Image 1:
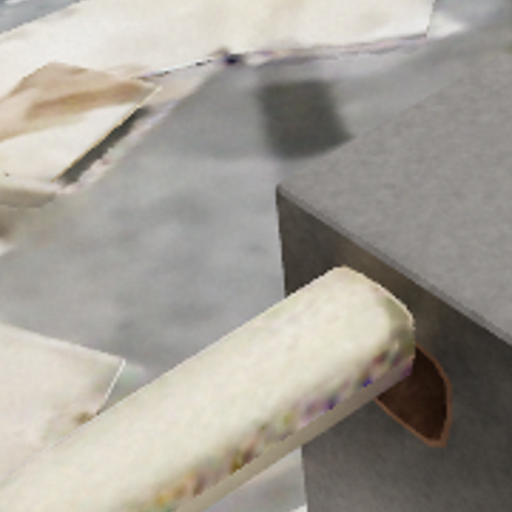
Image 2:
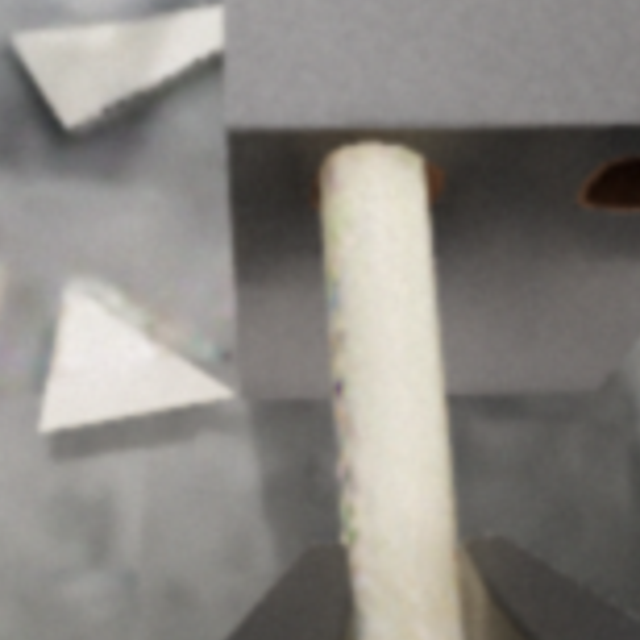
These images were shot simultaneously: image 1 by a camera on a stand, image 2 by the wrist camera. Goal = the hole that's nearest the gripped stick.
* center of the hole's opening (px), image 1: (395, 373)
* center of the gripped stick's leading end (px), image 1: (383, 313)
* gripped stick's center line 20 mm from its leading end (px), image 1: (213, 422)
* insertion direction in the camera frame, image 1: [0.82, -0.52, 0.25]
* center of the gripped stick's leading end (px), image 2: (370, 159)
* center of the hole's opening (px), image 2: (376, 189)
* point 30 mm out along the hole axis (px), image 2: (392, 436)
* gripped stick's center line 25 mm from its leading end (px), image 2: (386, 373)
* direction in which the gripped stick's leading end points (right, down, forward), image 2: [-0.05, -0.96, 0.27]
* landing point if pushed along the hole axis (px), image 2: (370, 159)
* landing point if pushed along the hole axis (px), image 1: (384, 313)

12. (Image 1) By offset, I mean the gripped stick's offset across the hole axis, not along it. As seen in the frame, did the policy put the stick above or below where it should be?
Above

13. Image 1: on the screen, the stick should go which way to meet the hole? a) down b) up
a

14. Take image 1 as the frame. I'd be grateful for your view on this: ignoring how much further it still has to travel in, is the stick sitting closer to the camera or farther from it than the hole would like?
closer

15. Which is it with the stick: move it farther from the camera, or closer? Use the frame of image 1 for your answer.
Move it farther from the camera, 4.2 mm.

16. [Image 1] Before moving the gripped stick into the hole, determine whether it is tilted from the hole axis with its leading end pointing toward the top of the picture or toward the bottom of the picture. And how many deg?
up, 1°

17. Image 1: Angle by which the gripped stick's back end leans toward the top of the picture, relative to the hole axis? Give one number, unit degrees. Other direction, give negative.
-1
